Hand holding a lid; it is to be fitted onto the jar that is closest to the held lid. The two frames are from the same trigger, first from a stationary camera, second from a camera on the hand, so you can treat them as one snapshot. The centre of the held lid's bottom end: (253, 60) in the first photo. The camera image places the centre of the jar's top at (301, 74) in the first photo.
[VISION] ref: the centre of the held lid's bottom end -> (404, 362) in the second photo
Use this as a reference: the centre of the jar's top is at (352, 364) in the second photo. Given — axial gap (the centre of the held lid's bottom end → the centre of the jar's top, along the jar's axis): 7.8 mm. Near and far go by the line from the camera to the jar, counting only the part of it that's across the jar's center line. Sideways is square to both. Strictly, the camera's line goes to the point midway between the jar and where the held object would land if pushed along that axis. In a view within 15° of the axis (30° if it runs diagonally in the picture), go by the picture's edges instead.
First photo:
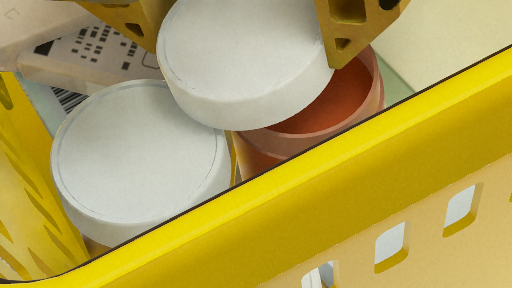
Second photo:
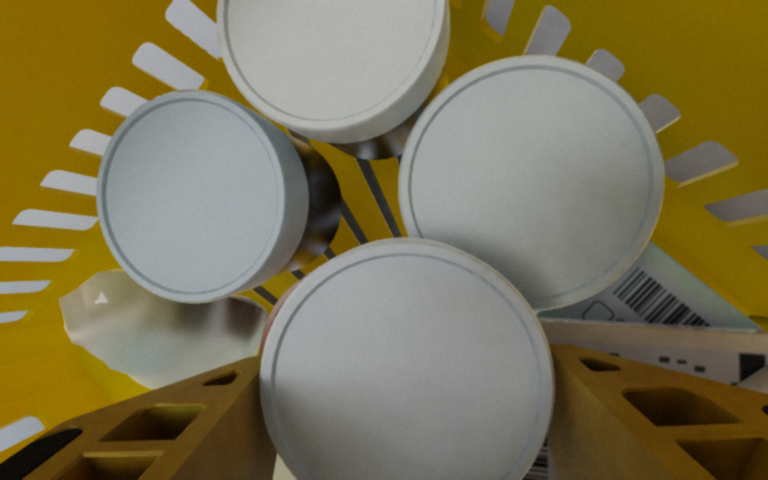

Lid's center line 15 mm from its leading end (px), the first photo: (241, 29)
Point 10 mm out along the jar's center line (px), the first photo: (298, 54)
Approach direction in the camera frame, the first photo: [0.12, 0.56, 0.82]
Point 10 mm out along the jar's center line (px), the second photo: (341, 379)
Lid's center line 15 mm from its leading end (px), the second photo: (404, 389)
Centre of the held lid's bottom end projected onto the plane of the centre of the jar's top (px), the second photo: (409, 351)
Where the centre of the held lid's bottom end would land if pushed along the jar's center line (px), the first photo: (256, 75)
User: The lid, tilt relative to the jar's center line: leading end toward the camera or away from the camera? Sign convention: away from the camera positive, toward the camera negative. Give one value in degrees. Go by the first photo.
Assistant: -3
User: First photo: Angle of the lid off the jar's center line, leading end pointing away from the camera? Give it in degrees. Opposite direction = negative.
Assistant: -3
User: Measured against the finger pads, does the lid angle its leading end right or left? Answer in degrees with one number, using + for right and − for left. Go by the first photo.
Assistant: -1
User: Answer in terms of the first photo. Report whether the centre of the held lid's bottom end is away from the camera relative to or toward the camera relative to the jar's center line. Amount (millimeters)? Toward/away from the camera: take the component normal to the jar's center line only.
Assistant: Away, 3 mm
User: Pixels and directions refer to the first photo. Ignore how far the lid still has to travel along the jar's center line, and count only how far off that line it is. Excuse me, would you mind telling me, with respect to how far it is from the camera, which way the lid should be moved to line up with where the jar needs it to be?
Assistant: Nearer the camera
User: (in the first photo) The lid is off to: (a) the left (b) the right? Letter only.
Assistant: a
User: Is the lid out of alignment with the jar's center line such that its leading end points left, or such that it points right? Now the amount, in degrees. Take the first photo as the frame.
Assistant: Right, 7 degrees
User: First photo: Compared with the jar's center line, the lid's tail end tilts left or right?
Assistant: Left
